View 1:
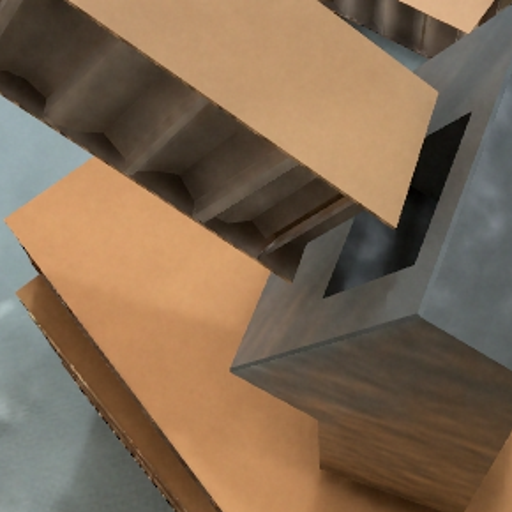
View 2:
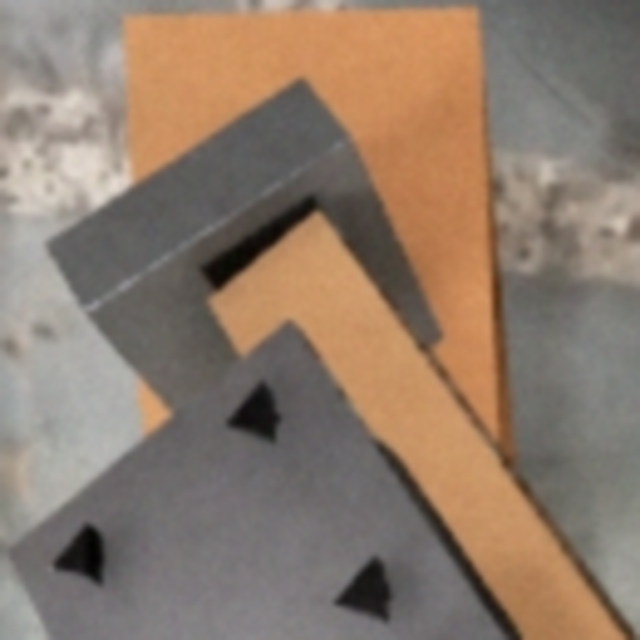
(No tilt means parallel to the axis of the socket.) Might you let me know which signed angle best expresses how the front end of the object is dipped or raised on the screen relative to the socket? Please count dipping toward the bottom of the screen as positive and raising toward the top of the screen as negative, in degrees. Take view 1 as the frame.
+3°
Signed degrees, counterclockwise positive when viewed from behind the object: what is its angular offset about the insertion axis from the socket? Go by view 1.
+9
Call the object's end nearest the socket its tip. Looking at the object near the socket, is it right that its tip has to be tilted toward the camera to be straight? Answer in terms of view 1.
Yes
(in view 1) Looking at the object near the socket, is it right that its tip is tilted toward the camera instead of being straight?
No
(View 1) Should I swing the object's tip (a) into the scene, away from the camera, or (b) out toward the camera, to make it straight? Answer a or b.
b
